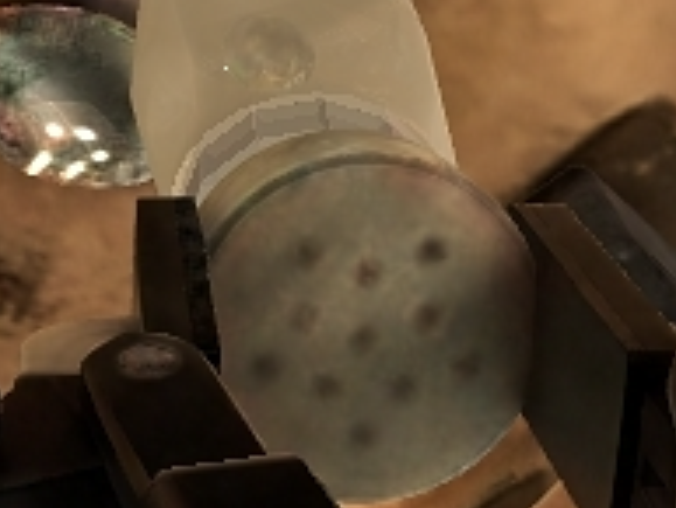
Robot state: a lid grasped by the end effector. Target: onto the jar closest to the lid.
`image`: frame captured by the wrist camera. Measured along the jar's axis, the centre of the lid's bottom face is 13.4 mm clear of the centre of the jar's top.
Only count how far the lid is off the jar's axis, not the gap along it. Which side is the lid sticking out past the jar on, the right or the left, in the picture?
right

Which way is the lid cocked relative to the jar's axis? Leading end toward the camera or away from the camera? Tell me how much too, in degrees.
15 degrees away

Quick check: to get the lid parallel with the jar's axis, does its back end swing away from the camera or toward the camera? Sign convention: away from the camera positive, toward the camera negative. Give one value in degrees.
15

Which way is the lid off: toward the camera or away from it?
Toward the camera, 3 mm.

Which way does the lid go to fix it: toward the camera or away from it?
Away from the camera, 3 mm.

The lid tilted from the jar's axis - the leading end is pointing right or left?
Left

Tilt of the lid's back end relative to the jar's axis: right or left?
Right

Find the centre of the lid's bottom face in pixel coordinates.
(338, 288)

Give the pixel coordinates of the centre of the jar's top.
(314, 248)

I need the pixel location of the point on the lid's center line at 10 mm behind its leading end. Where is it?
(354, 315)

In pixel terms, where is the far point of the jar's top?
(332, 359)

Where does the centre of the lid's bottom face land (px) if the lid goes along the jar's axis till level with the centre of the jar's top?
(328, 229)
